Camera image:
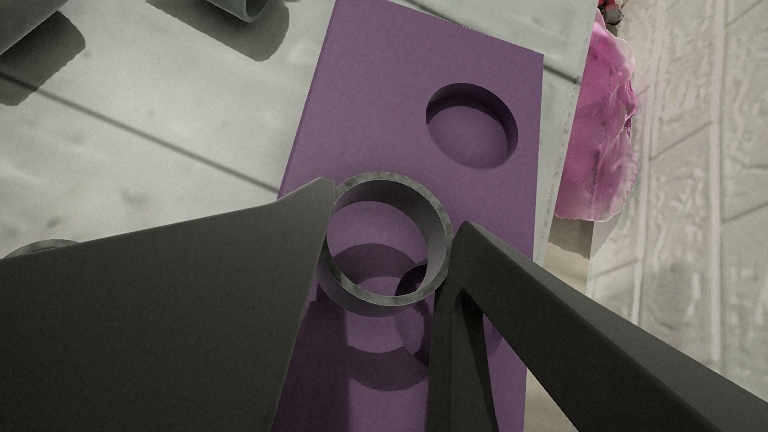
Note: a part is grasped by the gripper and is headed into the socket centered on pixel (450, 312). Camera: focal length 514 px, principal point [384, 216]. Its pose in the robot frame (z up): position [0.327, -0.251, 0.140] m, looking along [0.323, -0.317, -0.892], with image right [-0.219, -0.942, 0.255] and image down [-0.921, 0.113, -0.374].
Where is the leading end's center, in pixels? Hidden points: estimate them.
[374, 252]
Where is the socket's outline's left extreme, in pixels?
[392, 308]
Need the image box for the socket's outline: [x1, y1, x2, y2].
[393, 255, 504, 373]
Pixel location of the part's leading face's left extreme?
[309, 247]
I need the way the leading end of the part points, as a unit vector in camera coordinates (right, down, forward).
[-0.25, 0.37, 0.89]
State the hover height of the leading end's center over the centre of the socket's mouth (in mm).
12.5 mm
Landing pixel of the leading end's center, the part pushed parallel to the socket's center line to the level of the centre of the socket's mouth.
[361, 269]
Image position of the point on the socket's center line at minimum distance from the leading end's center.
[471, 300]
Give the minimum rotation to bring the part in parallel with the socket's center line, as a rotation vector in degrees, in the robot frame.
[0, 0, 0]
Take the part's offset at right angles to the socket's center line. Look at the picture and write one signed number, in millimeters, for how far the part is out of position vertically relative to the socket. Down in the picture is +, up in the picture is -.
-8.9 mm
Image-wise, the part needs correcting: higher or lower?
Lower
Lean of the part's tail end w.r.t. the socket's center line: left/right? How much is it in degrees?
left, 0.1°
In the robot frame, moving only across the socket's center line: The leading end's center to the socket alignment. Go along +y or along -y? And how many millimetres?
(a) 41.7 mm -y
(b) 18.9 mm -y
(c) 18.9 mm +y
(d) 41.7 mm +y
b
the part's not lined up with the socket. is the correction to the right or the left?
to the right
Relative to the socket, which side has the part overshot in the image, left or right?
Left
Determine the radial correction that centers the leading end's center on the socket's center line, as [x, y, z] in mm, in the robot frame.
[-13.5, -18.9, 0.0]
